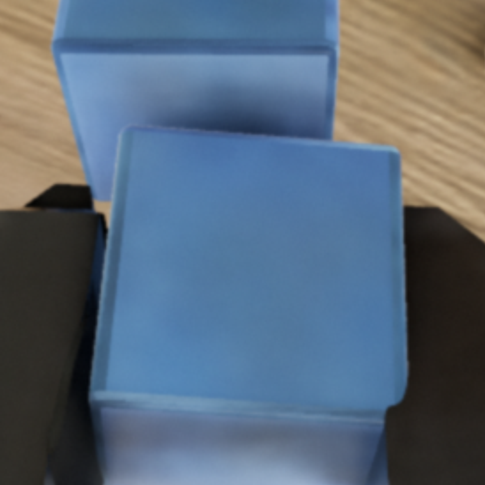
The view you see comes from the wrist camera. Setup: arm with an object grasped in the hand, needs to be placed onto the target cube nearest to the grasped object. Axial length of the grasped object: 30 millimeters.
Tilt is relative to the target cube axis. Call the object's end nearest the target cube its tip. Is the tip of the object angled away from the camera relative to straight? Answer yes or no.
no
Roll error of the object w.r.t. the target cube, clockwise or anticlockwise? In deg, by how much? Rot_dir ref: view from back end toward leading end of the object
6.3 degrees clockwise
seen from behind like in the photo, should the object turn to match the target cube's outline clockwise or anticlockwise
anticlockwise
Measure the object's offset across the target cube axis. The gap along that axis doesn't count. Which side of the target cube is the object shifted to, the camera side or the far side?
The far side, 5.3 mm.
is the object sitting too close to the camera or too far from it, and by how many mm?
too far from the camera, 5.3 mm
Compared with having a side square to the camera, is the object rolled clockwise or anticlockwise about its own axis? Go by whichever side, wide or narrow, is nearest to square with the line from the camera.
Clockwise
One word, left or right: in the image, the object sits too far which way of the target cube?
right
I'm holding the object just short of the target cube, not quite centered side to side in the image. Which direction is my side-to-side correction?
Leftward.
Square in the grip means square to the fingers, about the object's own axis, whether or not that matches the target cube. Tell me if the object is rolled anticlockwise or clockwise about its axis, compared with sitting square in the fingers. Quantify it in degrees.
5.3 degrees clockwise
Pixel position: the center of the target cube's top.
[201, 134]
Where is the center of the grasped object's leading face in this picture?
[249, 204]
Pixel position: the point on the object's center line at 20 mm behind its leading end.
[241, 367]
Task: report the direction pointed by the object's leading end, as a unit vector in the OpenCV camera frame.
[0.05, -0.89, 0.45]
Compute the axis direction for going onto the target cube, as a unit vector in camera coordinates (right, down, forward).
[0.05, -0.86, 0.51]
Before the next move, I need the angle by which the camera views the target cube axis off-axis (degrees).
51.4
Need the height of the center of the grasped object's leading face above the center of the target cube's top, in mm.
5.4
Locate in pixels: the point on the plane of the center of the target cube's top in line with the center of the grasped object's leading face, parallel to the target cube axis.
[251, 166]
